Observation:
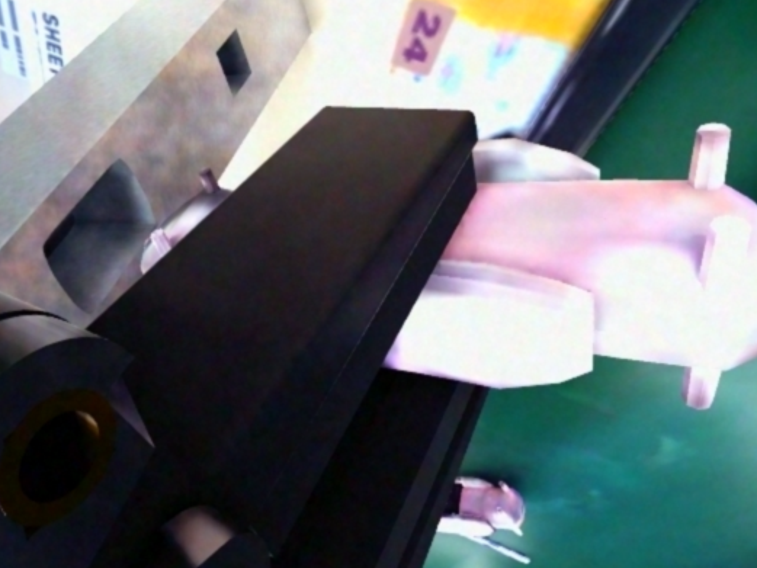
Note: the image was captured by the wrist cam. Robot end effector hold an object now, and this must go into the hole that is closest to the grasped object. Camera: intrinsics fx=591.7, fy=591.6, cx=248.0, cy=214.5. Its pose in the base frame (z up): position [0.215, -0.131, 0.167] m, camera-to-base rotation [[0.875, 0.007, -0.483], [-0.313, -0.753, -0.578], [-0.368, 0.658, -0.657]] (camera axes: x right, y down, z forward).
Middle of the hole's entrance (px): (105, 234)
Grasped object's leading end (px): (158, 237)
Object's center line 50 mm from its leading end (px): (402, 252)
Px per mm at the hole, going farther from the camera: 3.2
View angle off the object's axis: 50°
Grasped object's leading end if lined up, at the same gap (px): (163, 235)
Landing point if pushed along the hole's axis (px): (100, 235)

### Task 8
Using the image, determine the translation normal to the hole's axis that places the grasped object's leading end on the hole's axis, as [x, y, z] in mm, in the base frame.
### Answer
[0.0, -0.8, -1.4]

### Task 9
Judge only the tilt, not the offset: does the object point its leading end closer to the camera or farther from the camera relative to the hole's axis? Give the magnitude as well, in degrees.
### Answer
Farther, 2°

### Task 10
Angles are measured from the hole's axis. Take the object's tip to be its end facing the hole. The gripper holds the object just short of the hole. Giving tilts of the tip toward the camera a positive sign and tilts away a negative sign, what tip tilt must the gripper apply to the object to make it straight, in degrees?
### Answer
+2°

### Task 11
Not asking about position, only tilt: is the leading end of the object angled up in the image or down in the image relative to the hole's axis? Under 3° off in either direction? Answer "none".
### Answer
none

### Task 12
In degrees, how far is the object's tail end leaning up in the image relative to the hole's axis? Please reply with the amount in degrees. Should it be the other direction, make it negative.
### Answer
-1

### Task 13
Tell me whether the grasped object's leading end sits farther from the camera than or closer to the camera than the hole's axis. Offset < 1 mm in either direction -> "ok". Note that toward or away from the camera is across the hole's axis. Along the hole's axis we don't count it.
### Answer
Closer

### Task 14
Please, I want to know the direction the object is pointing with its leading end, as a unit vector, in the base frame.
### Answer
[-1.00, -0.01, -0.04]

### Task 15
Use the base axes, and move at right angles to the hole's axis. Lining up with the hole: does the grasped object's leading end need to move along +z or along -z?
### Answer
-z
